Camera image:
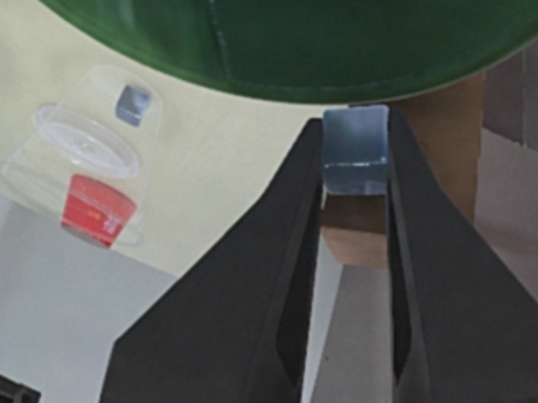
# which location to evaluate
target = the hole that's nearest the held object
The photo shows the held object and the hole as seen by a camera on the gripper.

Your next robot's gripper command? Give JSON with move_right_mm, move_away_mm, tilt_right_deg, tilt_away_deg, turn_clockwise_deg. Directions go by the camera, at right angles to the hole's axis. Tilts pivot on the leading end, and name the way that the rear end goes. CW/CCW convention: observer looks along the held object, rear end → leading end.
{"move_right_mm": 7.9, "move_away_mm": 2.8, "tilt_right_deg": 2, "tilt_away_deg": 1, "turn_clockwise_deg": 9}
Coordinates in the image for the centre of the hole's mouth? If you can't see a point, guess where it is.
[393, 167]
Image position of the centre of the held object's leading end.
[363, 166]
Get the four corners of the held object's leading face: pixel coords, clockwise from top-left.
[332, 139], [397, 136], [397, 195], [328, 197]
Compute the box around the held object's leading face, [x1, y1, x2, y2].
[328, 136, 397, 197]
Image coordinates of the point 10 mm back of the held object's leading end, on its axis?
[358, 149]
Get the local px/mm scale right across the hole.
3.5
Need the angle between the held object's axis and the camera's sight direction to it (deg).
27
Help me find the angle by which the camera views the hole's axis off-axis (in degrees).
28
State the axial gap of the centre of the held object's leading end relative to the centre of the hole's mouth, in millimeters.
9.1
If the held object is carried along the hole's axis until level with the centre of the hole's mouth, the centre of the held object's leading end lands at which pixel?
[367, 181]
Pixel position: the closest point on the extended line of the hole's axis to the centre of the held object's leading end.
[390, 152]
